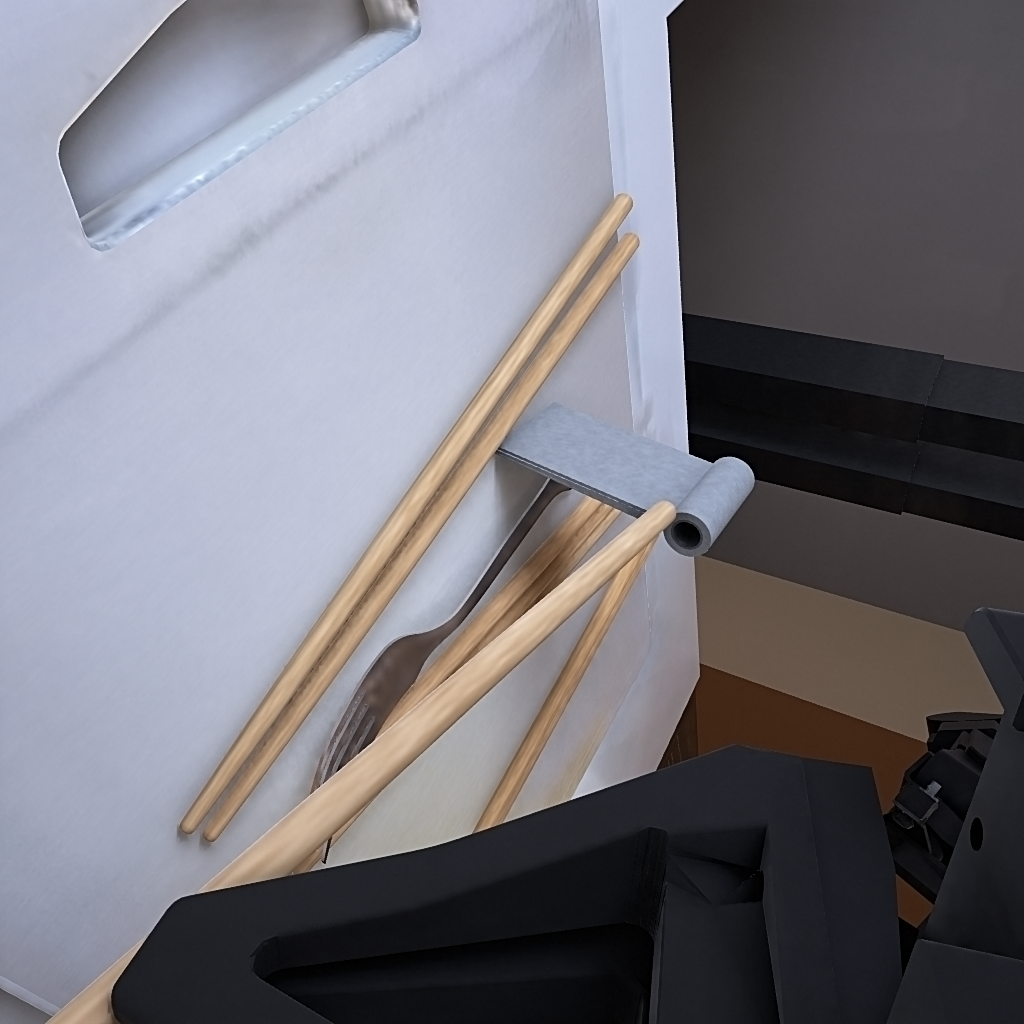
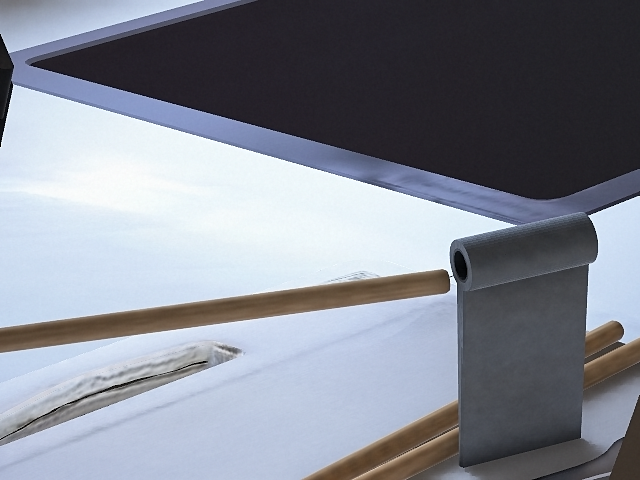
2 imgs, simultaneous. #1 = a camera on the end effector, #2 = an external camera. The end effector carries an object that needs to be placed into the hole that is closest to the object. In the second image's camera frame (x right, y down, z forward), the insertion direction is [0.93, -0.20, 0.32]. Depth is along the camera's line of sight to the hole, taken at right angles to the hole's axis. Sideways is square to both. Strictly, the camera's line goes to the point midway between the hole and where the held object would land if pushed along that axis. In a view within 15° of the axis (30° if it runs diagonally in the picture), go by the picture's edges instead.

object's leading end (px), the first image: (666, 510)
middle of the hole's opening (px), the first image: (686, 534)
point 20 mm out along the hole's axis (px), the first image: (659, 569)
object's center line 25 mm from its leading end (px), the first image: (633, 539)
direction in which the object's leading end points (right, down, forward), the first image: [0.49, -0.31, 0.81]
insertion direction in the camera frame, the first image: [0.52, -0.45, 0.73]
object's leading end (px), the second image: (448, 280)
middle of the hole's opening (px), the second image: (460, 265)
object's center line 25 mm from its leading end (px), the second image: (361, 292)
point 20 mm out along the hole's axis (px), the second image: (394, 280)
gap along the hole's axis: 1.2 mm
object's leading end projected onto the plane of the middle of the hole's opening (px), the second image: (451, 279)
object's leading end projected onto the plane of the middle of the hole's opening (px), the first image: (667, 509)
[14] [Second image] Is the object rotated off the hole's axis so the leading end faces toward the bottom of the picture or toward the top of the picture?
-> down
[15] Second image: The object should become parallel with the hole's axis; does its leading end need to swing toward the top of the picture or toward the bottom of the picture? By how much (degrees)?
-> 5 deg up
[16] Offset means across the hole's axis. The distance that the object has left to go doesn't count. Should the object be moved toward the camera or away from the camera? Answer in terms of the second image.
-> toward the camera
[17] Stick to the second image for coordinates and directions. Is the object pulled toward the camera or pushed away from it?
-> pushed
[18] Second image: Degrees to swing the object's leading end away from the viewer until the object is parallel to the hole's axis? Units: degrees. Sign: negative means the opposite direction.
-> 8
